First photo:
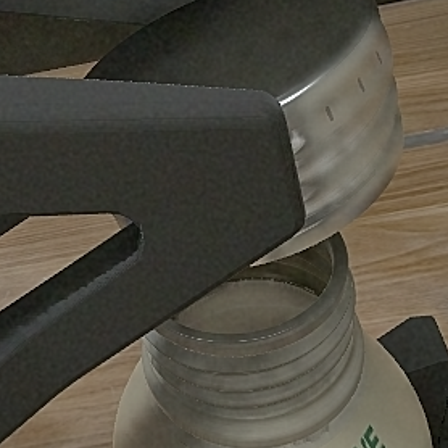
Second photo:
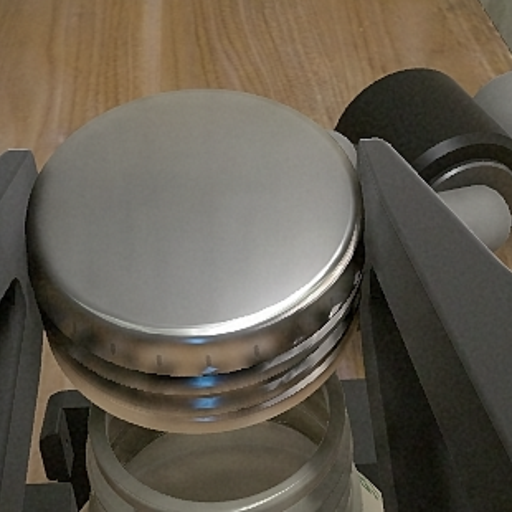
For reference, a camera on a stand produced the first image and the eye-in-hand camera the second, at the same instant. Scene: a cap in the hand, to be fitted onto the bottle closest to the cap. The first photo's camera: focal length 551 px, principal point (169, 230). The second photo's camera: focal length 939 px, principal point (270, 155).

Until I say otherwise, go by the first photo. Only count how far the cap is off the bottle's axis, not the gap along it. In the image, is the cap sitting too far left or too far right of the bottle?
Right
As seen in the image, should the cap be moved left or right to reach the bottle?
Left
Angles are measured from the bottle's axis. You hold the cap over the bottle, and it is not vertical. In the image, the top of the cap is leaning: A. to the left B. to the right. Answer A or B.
A
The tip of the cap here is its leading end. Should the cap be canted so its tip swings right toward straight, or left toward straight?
Left
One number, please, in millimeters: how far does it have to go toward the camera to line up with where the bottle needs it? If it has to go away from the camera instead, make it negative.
+1 mm
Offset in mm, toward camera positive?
-1 mm
